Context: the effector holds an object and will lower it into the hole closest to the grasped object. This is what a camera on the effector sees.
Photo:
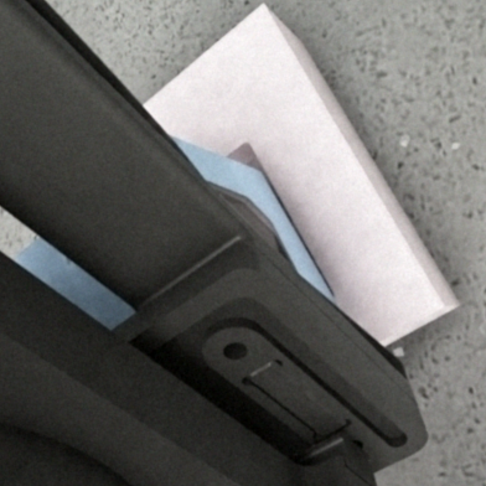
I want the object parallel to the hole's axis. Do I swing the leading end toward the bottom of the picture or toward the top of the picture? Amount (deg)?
down, 0.6°
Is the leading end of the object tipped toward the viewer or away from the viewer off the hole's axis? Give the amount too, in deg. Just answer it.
0.0°
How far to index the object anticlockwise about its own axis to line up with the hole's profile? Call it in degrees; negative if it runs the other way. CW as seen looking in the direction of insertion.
-0.7
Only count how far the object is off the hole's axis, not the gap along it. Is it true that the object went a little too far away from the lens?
No
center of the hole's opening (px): (219, 263)
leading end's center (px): (233, 294)
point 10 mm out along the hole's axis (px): (205, 262)
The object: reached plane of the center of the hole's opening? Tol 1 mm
no
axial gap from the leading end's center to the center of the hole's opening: 3 mm
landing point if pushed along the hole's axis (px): (238, 294)
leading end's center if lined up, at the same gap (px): (215, 263)
